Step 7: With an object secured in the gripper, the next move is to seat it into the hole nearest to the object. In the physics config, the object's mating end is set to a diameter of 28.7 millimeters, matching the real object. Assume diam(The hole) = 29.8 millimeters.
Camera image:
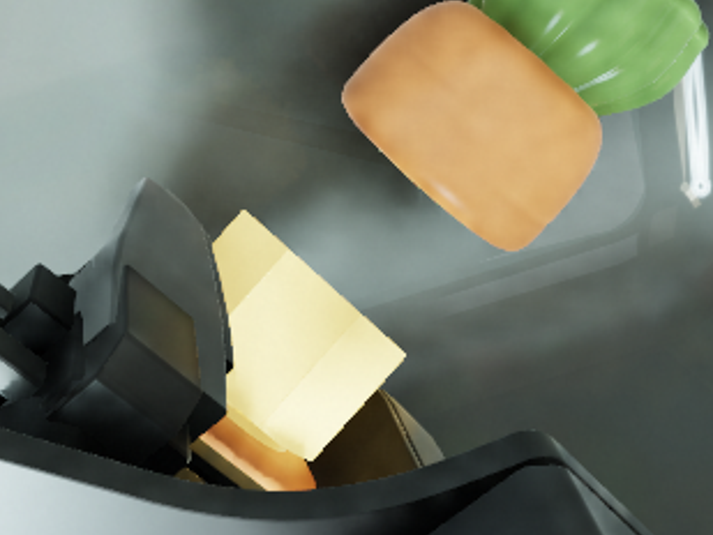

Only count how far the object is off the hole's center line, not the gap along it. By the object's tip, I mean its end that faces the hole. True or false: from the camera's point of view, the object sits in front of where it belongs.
True

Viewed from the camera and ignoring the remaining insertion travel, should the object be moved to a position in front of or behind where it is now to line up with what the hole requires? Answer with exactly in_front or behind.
behind

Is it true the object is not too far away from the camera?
Yes

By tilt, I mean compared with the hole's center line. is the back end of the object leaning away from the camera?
no
